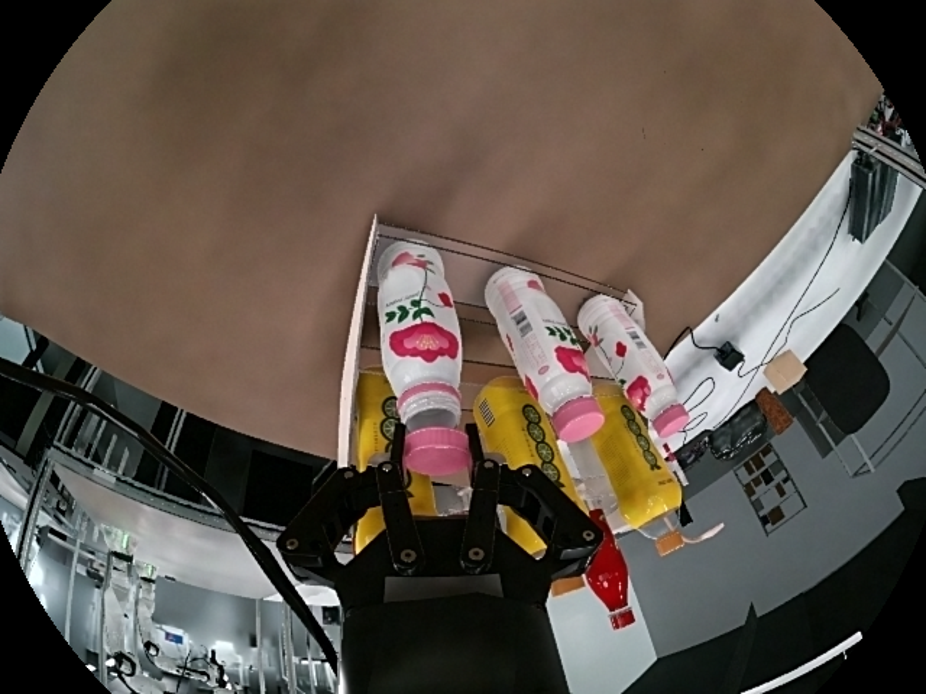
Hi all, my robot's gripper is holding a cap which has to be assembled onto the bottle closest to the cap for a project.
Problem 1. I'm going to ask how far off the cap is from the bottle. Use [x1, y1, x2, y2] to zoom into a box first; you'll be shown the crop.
[370, 370, 520, 520]
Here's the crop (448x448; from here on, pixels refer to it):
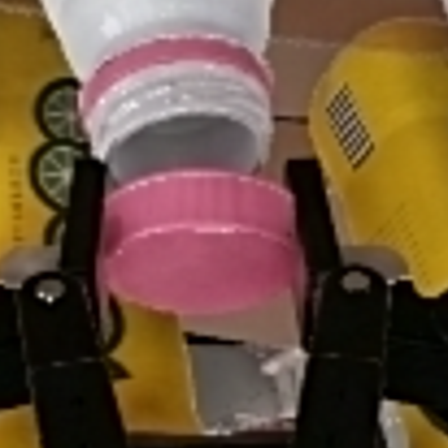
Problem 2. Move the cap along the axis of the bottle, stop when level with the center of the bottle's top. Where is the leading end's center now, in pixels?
(190, 170)
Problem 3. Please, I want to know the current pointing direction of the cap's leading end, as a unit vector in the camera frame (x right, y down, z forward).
[-0.07, -0.70, 0.71]
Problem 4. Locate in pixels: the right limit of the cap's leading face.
(303, 216)
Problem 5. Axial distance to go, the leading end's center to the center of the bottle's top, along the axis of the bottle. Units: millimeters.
12.9 mm
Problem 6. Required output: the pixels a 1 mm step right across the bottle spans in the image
4.9
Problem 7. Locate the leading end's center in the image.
(199, 222)
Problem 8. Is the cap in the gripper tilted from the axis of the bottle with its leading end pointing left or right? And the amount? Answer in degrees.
right, 7°
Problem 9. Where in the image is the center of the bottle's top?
(186, 160)
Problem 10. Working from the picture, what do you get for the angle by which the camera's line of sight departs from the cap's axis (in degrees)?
61°
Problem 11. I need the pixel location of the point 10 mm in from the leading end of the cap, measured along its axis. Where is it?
(200, 266)
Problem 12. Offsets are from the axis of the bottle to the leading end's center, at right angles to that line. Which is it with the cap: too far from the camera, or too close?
Too far from the camera, 3.9 mm.
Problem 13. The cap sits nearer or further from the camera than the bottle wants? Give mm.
Further, 3.9 mm.
